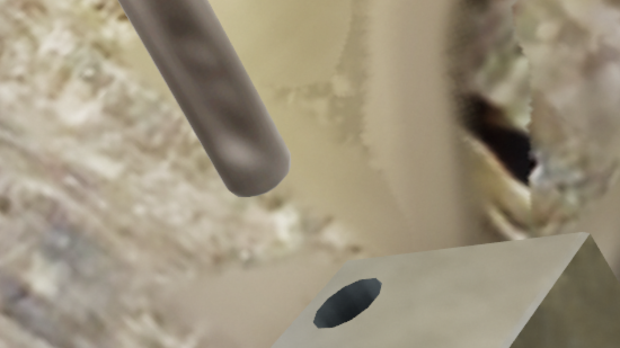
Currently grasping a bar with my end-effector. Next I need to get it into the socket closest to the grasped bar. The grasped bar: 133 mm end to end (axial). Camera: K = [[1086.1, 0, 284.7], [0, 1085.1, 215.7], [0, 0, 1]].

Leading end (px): (268, 187)
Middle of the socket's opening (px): (347, 302)
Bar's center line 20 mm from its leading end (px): (209, 86)
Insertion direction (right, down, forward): [0.54, 0.78, 0.30]
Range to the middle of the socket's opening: 19.0 cm
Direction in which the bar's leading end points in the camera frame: [0.46, 0.79, 0.40]
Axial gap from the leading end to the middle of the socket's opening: 25.5 mm
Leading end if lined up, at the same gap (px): (267, 187)
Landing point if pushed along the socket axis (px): (348, 303)
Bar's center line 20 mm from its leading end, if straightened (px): (200, 89)
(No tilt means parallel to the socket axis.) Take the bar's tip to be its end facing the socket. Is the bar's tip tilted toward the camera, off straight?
No.
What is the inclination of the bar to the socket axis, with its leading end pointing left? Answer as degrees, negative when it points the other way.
4
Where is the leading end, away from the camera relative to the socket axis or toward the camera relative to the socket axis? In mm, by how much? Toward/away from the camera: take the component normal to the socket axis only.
0.6 mm toward
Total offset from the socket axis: 0.6 mm
